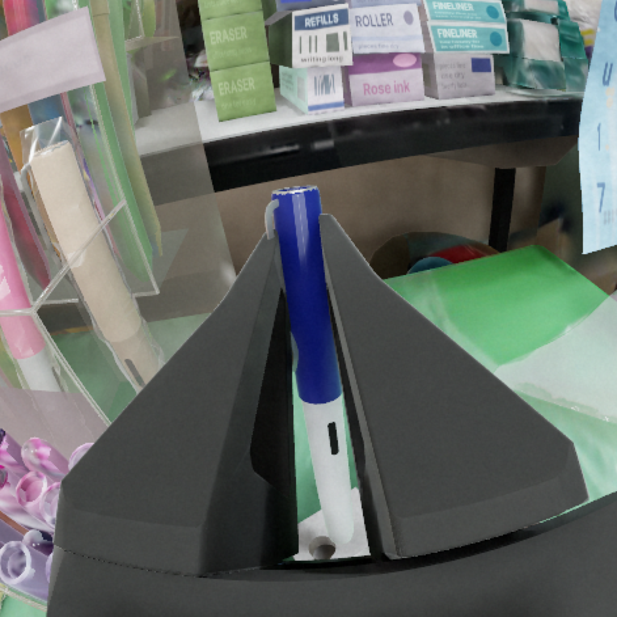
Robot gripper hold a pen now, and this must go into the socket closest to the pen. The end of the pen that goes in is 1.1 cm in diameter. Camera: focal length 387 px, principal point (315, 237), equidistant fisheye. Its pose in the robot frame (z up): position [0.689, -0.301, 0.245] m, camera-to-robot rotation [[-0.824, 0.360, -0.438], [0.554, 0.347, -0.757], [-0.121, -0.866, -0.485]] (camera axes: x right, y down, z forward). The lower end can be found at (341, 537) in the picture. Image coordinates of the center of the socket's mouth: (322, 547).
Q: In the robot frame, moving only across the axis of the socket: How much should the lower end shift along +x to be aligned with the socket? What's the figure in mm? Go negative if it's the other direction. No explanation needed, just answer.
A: 8
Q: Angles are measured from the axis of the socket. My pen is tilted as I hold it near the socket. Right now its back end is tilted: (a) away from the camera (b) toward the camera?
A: a
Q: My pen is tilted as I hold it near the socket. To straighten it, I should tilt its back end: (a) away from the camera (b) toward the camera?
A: b
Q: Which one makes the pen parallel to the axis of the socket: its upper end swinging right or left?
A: left
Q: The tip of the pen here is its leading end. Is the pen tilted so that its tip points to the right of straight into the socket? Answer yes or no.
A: no
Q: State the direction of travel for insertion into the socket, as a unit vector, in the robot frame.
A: [0.00, 0.00, -1.00]
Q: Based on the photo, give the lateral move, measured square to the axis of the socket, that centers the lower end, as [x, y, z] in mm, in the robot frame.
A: [8.0, -5.3, 0.0]
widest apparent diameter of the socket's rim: 27 px
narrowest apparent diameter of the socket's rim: 24 px
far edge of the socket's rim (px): (318, 536)
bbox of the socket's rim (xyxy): [308, 535, 335, 559]
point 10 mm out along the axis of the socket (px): (319, 542)
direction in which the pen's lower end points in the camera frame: [0.11, 0.97, 0.22]
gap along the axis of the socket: 17 mm
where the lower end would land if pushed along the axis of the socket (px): (343, 546)
